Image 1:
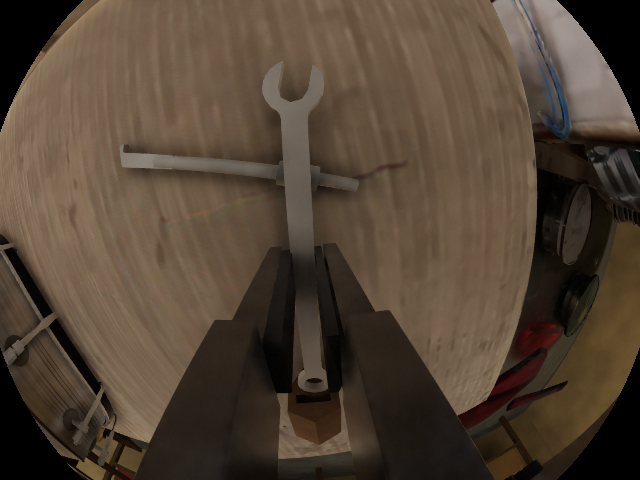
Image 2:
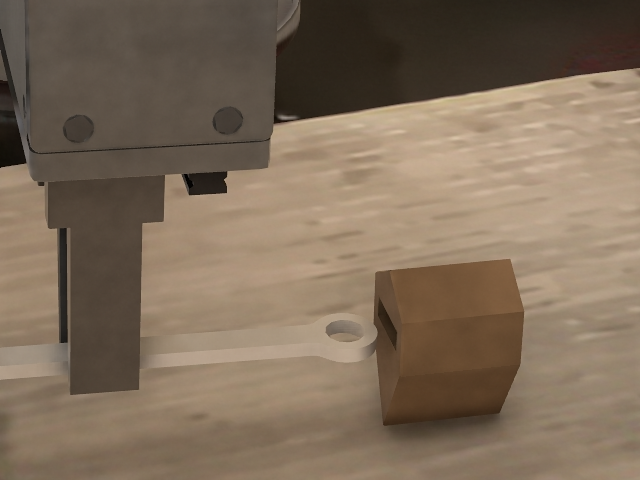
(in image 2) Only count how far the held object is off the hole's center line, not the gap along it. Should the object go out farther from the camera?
No

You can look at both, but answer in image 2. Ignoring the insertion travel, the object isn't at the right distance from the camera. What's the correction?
Bring it closer to the camera.

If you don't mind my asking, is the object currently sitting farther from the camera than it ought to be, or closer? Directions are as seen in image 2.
farther

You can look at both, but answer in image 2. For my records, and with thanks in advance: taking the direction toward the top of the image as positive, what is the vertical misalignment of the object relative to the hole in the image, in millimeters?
-2 mm
